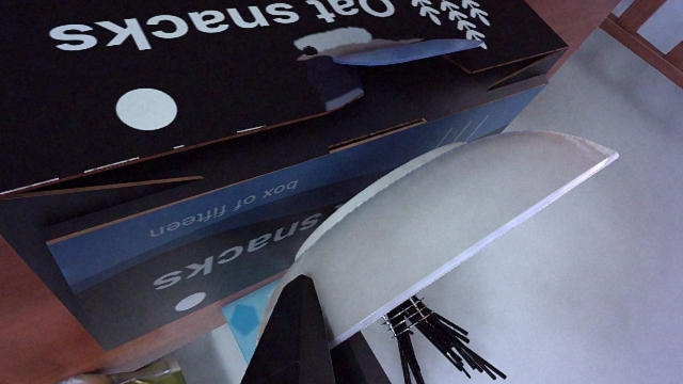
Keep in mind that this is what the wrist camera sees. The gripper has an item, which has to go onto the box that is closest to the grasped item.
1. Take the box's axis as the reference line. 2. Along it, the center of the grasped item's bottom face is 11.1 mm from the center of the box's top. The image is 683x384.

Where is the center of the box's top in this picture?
(338, 212)

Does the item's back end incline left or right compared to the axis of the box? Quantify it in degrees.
right, 1°

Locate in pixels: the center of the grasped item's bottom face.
(385, 209)

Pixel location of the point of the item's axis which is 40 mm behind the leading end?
(434, 281)

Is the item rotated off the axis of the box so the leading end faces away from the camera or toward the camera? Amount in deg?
toward, 1°

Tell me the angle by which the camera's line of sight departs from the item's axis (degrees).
78°

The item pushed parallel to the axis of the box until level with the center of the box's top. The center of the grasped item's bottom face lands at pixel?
(372, 191)

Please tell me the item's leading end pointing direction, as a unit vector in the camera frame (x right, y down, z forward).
[-0.53, -0.79, 0.30]
